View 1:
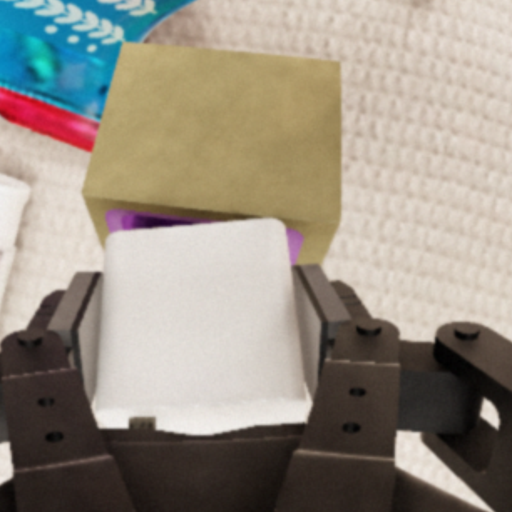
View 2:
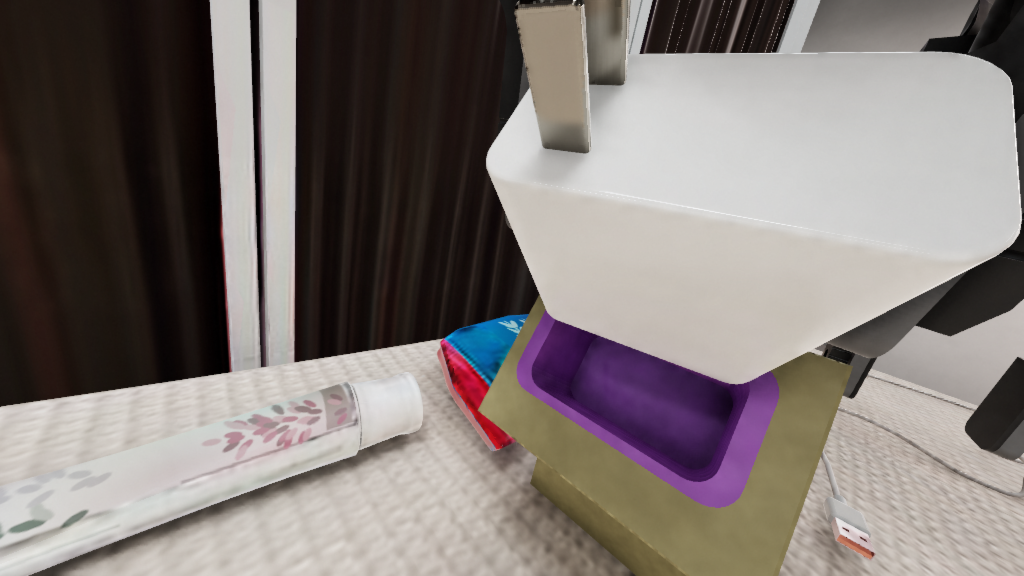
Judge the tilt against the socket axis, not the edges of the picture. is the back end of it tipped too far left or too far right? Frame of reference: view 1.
right
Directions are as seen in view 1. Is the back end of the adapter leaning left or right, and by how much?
Right, 9°
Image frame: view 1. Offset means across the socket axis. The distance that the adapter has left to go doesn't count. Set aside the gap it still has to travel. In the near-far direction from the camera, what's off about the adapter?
It's too near the camera.
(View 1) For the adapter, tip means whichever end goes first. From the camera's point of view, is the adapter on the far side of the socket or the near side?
The near side
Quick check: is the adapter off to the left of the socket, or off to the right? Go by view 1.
It's off to the left.
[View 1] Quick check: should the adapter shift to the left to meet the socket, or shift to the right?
It should shift to the right.
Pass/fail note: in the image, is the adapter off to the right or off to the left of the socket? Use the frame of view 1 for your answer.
Off to the left
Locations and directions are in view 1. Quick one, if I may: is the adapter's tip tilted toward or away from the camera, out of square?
Away
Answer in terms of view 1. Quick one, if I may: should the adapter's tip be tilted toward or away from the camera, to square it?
Toward
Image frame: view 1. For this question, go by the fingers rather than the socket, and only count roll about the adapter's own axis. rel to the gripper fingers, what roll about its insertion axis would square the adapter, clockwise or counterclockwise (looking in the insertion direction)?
clockwise
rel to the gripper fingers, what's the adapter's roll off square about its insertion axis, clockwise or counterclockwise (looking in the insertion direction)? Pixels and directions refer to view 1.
counterclockwise
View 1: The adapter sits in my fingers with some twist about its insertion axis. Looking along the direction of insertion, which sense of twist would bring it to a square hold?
Clockwise
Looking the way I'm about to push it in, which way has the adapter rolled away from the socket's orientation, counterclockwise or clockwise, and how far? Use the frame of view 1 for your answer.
Counterclockwise, 6°.
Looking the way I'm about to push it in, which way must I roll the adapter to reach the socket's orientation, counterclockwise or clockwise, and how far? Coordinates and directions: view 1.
Clockwise, 6°.
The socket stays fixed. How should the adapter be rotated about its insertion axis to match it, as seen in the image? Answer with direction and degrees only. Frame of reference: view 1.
clockwise 6 degrees
